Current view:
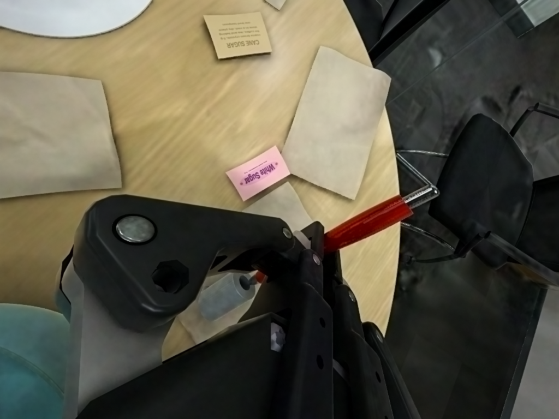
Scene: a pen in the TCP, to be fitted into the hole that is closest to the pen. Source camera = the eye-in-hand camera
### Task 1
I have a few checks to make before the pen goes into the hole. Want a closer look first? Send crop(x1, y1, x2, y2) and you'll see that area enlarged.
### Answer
crop(210, 240, 310, 340)
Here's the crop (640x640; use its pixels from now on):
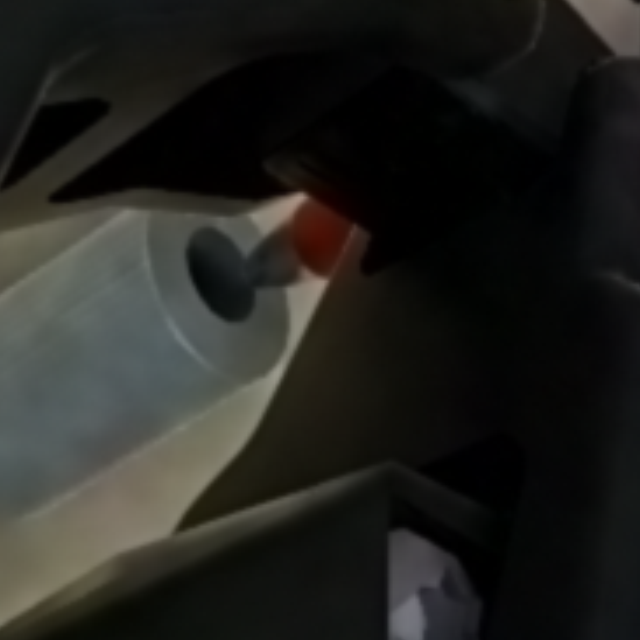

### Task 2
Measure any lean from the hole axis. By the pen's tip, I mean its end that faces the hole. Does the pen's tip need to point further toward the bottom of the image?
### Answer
Yes

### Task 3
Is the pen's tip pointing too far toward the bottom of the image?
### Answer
No

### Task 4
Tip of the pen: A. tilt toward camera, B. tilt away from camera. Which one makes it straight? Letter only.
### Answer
A

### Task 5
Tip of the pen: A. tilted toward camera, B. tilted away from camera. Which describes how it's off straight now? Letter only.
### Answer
B

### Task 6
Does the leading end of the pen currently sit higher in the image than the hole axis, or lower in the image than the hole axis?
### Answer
lower

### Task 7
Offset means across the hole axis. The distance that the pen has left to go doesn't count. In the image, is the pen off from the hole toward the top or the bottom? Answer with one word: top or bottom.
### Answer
bottom

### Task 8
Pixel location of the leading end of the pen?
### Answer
(252, 272)

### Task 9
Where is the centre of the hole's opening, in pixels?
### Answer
(221, 273)

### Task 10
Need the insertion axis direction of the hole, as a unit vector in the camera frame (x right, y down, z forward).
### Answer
[-0.79, 0.57, 0.21]

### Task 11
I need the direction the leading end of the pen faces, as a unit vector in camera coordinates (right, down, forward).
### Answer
[-0.68, 0.51, 0.52]

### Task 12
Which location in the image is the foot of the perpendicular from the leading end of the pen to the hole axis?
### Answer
(244, 258)

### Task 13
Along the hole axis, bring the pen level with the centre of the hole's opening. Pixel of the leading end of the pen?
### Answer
(229, 287)
